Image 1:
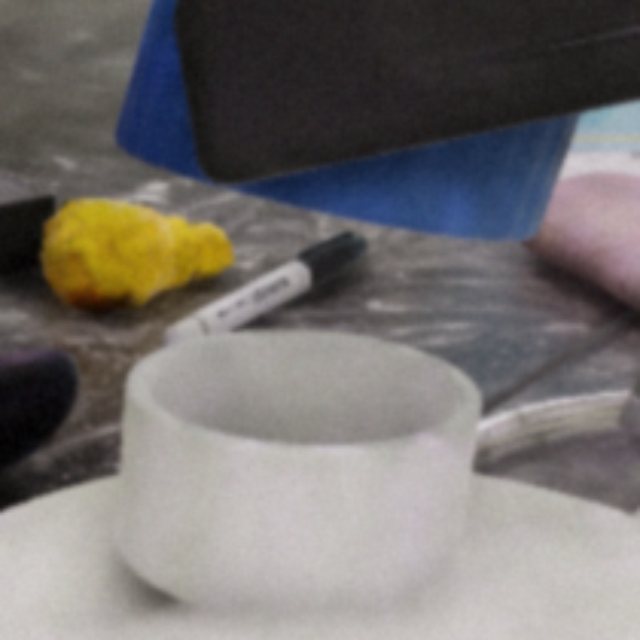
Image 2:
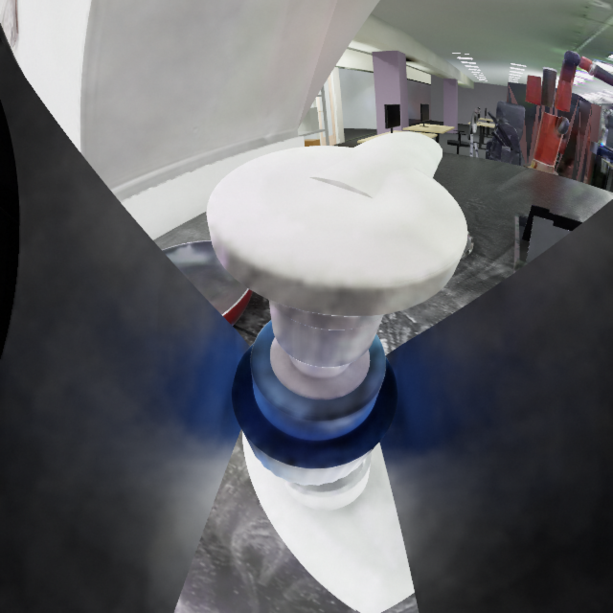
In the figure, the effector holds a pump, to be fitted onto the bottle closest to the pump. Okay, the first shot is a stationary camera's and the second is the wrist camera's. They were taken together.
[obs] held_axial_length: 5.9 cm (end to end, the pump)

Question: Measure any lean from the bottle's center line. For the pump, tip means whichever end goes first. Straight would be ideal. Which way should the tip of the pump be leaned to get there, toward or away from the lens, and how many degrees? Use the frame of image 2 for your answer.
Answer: Toward the lens, 13°
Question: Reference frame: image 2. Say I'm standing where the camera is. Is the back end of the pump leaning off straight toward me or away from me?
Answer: Toward
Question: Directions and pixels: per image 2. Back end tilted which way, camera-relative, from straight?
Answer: Toward the camera.
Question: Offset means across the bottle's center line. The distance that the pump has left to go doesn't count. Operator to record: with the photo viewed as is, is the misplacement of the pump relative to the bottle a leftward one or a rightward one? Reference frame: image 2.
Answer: Leftward
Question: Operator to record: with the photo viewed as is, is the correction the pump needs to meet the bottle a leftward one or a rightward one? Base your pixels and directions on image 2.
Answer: Rightward
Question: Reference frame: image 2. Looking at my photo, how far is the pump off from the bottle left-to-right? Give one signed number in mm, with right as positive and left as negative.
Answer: -1.7 mm
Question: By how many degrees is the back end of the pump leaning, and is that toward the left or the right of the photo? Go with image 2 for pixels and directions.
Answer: 6°, toward the right.
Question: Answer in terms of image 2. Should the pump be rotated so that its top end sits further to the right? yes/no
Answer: no
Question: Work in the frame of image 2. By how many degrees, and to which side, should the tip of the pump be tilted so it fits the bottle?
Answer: 6° to the right
